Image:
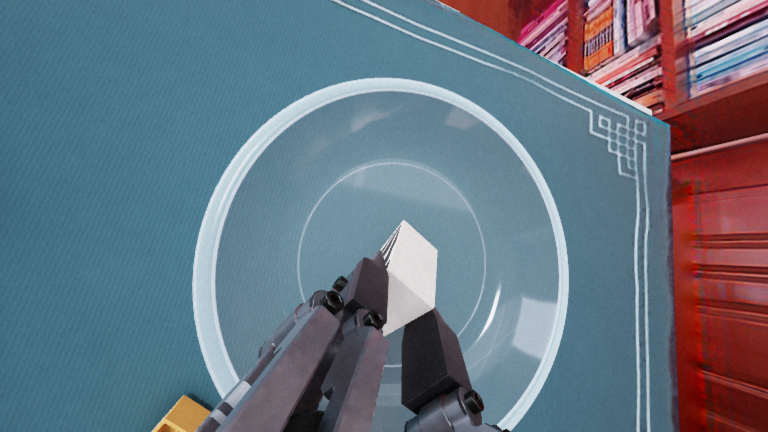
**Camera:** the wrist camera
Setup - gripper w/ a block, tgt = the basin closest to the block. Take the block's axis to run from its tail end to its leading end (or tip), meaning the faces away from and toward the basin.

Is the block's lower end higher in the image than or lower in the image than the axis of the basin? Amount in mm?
13.2 mm lower
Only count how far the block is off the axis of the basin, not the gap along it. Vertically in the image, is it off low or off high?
Low
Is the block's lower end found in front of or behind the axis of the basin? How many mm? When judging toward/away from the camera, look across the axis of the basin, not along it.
21.7 mm in front
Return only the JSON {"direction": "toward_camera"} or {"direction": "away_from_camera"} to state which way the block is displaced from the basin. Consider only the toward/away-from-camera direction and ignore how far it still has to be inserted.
{"direction": "toward_camera"}
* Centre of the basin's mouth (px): [425, 261]
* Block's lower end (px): [388, 278]
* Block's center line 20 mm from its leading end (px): [402, 284]
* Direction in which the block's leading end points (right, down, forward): [-0.30, 0.10, 0.95]
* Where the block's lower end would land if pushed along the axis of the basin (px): [386, 277]
